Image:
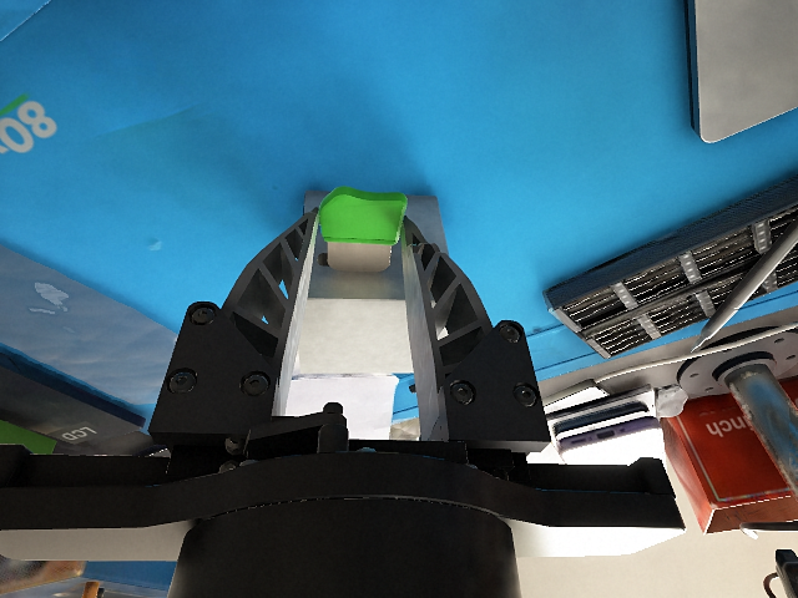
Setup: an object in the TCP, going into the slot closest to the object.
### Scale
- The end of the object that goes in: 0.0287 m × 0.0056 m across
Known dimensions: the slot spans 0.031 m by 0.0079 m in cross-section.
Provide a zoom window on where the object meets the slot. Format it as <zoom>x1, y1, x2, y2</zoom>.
<zoom>260, 100, 490, 330</zoom>
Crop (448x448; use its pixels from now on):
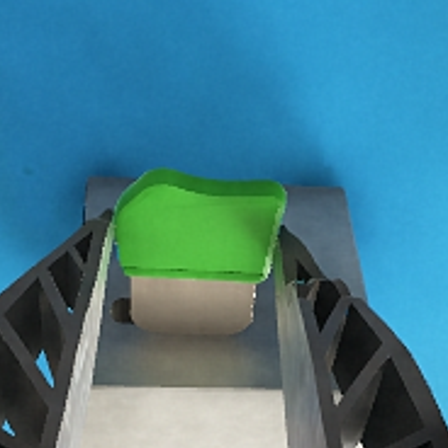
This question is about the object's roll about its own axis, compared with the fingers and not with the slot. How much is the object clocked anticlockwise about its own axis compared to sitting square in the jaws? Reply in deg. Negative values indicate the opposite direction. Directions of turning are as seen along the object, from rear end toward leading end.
+0.4
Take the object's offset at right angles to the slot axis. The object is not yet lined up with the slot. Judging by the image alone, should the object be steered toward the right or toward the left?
Toward the left
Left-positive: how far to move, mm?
1.9 mm
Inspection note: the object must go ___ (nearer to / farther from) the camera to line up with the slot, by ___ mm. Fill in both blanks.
Farther from, 7.0 mm
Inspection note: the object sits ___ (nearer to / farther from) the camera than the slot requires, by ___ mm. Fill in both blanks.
Nearer to, 7.0 mm
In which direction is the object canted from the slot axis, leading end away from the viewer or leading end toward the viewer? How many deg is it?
Away, 12.5°
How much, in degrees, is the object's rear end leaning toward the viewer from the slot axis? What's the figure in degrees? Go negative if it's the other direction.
+12.5
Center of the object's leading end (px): [190, 333]
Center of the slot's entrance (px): [182, 312]
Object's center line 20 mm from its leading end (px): [194, 278]
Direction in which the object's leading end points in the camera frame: [-0.11, 0.49, 0.87]
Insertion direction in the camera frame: [-0.11, 0.66, 0.74]
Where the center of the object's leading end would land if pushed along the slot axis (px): [190, 335]
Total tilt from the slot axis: 12.5°
